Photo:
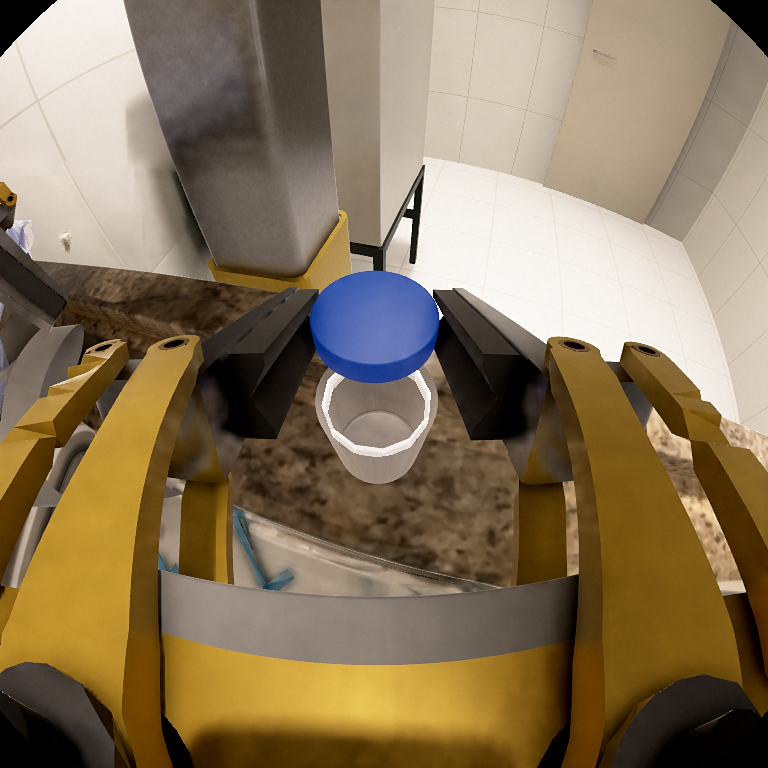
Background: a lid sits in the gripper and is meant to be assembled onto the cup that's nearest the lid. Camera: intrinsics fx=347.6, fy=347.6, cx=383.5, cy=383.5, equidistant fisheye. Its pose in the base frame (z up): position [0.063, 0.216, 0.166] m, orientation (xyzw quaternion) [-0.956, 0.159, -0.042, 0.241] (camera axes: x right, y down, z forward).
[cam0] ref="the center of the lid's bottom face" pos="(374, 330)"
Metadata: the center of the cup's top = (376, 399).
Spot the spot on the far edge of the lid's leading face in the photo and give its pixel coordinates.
(373, 288)
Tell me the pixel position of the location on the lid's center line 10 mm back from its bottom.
(374, 312)
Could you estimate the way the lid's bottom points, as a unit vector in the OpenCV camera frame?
[-0.02, 0.52, 0.85]
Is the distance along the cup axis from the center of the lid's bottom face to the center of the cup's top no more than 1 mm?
No
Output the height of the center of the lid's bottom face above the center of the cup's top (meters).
0.0091
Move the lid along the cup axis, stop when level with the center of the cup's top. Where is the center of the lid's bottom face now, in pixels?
(375, 344)
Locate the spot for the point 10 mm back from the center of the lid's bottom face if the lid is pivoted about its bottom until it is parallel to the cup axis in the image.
(374, 313)
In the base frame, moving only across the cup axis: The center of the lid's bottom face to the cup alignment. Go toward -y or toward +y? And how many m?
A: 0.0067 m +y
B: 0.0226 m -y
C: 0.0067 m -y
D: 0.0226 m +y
B
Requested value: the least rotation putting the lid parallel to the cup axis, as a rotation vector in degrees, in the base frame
[3, -2, 0]
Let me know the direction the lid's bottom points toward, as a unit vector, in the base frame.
[-0.03, -0.04, -1.00]
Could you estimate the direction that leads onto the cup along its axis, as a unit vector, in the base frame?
[0.00, 0.00, -1.00]
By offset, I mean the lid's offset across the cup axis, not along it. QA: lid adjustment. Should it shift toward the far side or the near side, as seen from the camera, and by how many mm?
Near side, 23.7 mm
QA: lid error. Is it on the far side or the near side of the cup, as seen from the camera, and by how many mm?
Far side, 23.7 mm
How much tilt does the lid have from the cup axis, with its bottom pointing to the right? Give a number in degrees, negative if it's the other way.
-1
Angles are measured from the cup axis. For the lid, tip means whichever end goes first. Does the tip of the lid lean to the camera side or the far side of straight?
It leans to the camera side, by 3°.
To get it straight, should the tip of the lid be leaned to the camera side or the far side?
Lean it 3° to the far side.
